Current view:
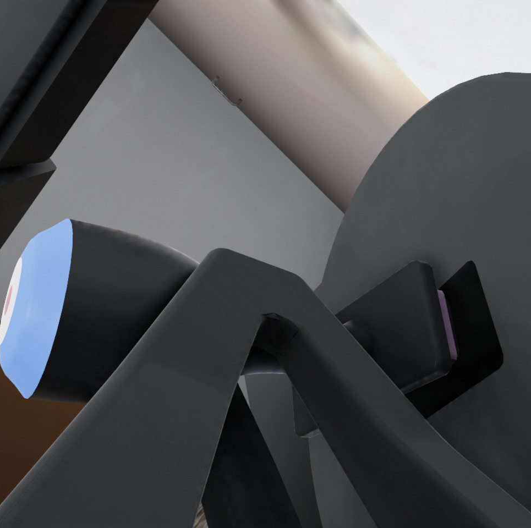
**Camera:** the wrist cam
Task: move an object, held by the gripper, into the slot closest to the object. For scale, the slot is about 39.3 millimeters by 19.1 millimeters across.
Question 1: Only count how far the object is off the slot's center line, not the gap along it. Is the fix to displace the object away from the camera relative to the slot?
No
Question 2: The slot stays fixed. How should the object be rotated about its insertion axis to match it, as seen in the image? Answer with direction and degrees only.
counterclockwise 5 degrees
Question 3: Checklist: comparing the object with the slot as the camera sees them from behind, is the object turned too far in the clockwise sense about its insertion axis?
Yes
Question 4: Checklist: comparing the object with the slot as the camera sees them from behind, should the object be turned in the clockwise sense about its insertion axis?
No
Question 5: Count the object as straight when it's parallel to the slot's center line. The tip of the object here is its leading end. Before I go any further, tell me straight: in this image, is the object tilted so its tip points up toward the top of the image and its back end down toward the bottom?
No
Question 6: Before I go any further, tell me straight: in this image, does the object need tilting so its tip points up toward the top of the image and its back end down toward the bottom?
Yes
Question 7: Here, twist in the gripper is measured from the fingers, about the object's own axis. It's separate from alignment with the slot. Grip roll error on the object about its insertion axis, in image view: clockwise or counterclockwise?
clockwise
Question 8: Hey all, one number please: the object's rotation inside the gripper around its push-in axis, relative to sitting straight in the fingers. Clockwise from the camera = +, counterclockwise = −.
20°
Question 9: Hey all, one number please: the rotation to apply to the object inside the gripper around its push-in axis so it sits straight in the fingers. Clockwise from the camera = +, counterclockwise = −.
-20°
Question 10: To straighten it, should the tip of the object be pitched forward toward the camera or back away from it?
The tip should be pitched forward toward the camera.
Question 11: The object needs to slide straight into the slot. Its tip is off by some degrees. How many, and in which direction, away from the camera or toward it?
9 degrees, away from the camera.
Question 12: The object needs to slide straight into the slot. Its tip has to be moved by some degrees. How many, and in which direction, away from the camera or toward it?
9 degrees, toward the camera.
